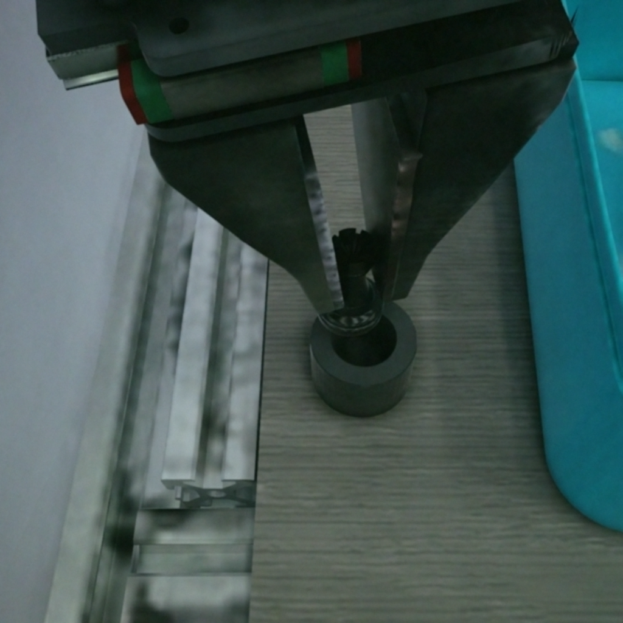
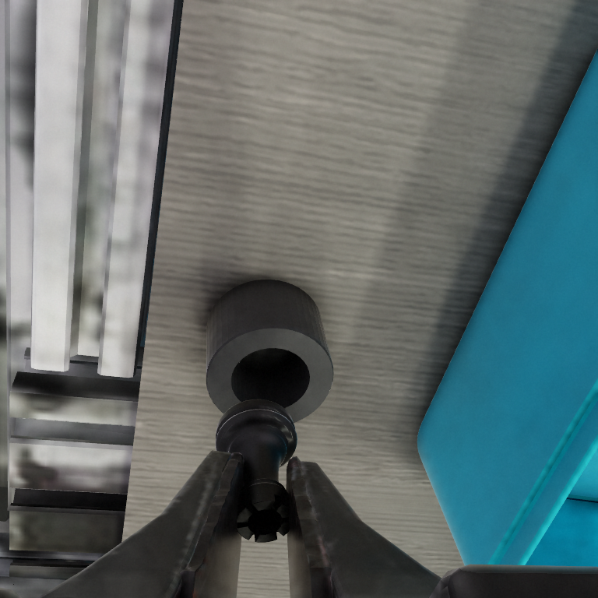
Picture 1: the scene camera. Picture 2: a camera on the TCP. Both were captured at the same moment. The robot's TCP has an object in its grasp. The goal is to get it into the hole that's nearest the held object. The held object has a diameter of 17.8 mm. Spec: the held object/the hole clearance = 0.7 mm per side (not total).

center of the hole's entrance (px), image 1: [363, 337]
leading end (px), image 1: [349, 310]
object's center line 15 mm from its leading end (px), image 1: [351, 276]
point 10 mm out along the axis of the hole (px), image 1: [365, 319]
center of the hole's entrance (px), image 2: [270, 380]
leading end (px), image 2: [255, 428]
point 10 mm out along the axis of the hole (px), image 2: [273, 407]
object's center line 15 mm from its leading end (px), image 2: [260, 476]
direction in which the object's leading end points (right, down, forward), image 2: [-0.12, -0.49, 0.86]
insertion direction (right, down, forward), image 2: [-0.11, -0.52, 0.85]
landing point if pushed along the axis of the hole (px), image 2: [251, 382]
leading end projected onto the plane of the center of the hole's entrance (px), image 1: [348, 340]
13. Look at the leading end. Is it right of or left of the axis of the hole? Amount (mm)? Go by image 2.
5 mm left
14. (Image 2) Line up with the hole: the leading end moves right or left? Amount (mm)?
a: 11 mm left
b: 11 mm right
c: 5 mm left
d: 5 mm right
d
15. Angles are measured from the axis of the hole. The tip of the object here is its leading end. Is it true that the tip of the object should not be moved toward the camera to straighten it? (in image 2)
No
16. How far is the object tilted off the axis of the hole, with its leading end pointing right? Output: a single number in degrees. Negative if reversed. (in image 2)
-1
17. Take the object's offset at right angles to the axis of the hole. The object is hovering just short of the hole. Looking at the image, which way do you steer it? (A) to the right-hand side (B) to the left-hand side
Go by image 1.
A
